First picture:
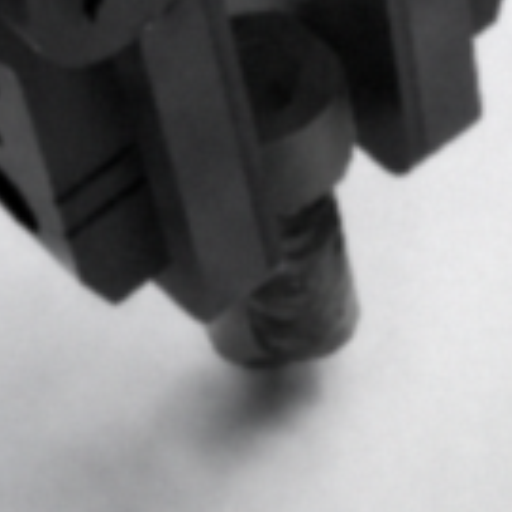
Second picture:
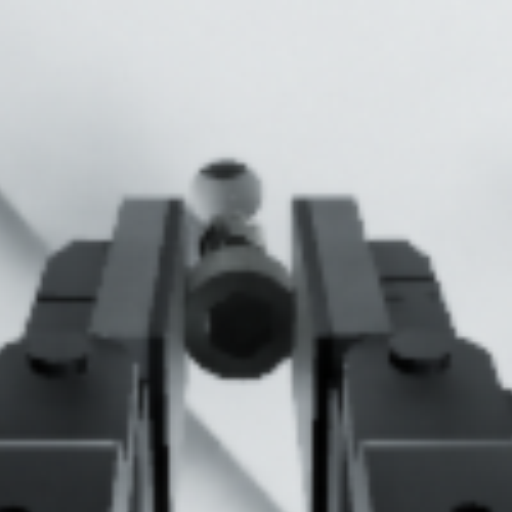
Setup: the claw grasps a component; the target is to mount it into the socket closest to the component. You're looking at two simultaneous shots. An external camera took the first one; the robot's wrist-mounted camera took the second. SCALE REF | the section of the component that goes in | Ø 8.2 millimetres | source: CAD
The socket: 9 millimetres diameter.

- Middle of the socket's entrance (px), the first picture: (261, 315)
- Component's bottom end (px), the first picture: (306, 322)
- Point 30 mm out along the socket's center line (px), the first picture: (244, 98)
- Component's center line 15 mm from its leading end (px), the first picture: (277, 195)
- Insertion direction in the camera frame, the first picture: [0.02, 0.56, 0.83]
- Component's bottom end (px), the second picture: (232, 242)
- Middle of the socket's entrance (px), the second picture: (225, 194)
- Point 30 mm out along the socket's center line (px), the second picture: (233, 317)
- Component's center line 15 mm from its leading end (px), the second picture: (236, 284)
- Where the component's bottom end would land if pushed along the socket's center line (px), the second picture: (231, 227)
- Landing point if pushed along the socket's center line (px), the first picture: (308, 350)
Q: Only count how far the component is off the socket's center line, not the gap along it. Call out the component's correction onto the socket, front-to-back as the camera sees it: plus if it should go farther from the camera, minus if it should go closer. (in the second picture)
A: -4.6 mm
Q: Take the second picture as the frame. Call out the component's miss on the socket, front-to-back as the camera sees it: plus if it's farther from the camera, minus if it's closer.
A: +4.6 mm
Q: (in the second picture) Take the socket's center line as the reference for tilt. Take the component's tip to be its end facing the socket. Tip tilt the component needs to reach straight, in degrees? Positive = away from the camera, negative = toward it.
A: -9°
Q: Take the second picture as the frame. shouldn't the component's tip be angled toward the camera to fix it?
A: yes
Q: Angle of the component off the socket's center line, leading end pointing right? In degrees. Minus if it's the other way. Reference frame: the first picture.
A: +6
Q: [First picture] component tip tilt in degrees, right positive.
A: 6
